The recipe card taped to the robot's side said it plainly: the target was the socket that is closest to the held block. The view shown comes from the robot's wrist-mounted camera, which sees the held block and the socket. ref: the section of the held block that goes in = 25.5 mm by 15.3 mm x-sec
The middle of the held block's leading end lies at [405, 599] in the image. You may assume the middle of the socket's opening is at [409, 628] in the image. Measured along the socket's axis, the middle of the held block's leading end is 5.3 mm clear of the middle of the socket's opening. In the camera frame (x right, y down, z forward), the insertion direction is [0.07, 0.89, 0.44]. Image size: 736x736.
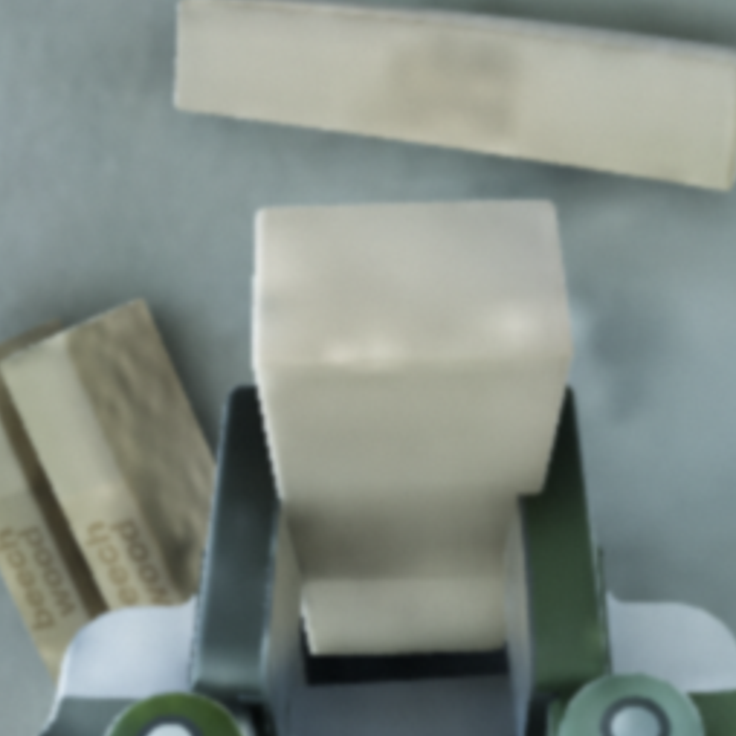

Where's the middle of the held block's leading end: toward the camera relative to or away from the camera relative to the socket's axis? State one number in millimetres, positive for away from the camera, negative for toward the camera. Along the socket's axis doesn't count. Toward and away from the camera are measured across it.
0
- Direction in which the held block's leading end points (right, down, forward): [0.06, 0.53, 0.85]
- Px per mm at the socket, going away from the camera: 4.8
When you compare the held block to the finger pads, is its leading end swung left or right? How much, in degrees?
Right, 1 degree
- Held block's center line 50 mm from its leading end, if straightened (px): [385, 246]
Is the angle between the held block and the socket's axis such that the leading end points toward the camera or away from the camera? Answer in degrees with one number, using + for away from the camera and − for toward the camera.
32
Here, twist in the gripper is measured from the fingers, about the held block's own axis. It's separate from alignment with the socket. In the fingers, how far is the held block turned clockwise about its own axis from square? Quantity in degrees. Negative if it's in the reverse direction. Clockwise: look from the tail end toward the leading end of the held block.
-1
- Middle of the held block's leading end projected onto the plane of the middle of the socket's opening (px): [407, 630]
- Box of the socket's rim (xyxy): [291, 573, 533, 686]
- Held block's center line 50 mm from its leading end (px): [395, 426]
